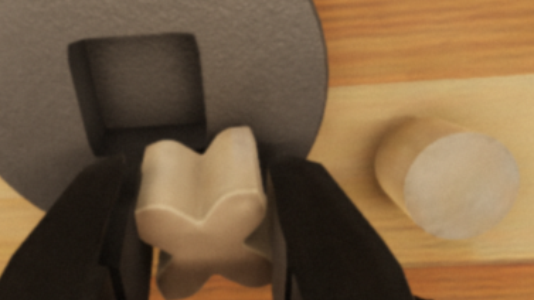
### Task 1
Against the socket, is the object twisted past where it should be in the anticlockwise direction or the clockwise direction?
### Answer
anticlockwise
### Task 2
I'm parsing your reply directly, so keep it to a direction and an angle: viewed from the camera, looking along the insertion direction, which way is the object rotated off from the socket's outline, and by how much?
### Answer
counterclockwise 8°
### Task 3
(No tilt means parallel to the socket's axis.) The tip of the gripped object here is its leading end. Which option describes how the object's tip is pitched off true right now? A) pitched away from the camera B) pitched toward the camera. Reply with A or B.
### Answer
B
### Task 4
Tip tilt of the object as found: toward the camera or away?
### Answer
As found, the tip is tilted 2° toward the camera.
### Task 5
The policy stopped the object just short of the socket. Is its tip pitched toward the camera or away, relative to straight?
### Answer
Its tip is pitched toward the camera.
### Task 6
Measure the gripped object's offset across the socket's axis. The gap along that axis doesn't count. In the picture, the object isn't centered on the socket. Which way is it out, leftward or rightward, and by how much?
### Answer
Rightward, 17.5 mm
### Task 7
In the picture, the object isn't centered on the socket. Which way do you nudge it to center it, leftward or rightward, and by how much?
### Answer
Leftward, 17.5 mm
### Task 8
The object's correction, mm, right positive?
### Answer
-17.5 mm
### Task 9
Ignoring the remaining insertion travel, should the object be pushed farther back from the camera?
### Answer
No.
